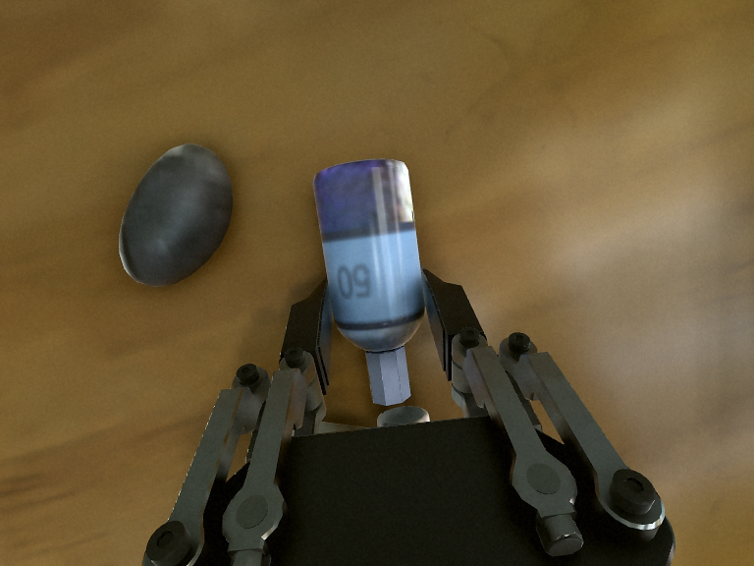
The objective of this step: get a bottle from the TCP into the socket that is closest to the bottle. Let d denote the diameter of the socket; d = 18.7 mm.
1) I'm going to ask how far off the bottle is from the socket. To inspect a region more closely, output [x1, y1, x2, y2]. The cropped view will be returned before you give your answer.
[250, 280, 470, 500]
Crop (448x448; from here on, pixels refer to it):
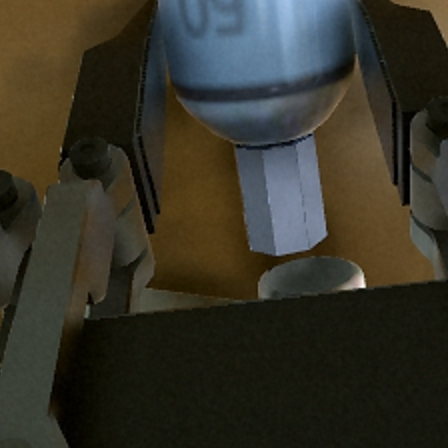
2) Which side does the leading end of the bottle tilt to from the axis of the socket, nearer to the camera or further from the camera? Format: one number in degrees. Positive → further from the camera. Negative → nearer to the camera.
6
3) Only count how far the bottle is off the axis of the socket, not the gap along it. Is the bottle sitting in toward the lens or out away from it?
out
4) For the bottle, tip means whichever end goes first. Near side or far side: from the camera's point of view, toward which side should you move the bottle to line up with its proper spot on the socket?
Near side
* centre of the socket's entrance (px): (309, 274)
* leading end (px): (286, 236)
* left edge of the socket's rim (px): (264, 279)
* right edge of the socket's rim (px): (354, 268)
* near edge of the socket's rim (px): (312, 292)
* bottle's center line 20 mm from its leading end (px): (273, 146)
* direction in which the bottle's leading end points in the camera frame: [0.14, 0.98, 0.13]
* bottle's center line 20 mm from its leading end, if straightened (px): (274, 143)
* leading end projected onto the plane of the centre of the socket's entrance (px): (290, 271)
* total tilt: 6°
